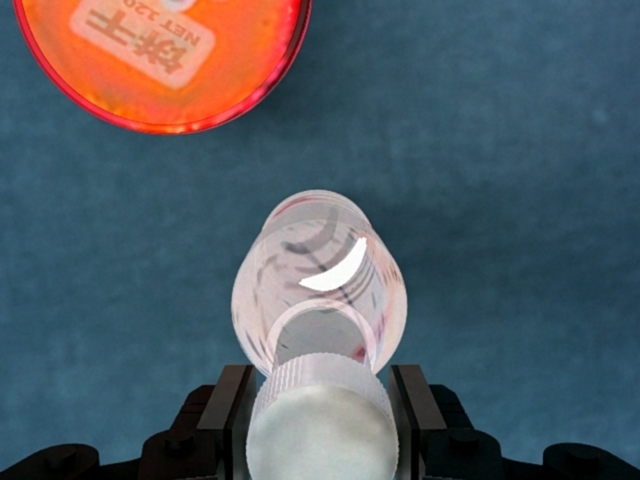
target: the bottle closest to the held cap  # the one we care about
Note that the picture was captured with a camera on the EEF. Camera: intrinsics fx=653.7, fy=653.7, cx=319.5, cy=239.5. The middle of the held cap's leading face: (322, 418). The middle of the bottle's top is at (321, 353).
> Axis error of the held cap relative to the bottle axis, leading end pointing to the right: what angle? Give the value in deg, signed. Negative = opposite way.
+1

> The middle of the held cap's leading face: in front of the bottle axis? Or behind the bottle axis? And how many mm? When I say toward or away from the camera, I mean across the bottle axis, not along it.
Behind, 4 mm

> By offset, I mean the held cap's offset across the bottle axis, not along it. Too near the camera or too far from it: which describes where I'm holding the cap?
Too far from it.

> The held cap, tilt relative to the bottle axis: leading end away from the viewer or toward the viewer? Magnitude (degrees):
Toward, 1 deg

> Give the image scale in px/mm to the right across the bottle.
3.5

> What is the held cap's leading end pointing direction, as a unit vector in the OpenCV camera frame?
[0.00, -0.17, 0.99]

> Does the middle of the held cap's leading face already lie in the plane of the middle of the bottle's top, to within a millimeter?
No

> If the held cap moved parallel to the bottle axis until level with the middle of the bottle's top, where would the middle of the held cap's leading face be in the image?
(320, 367)

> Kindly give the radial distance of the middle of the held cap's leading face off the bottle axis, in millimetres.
4 mm
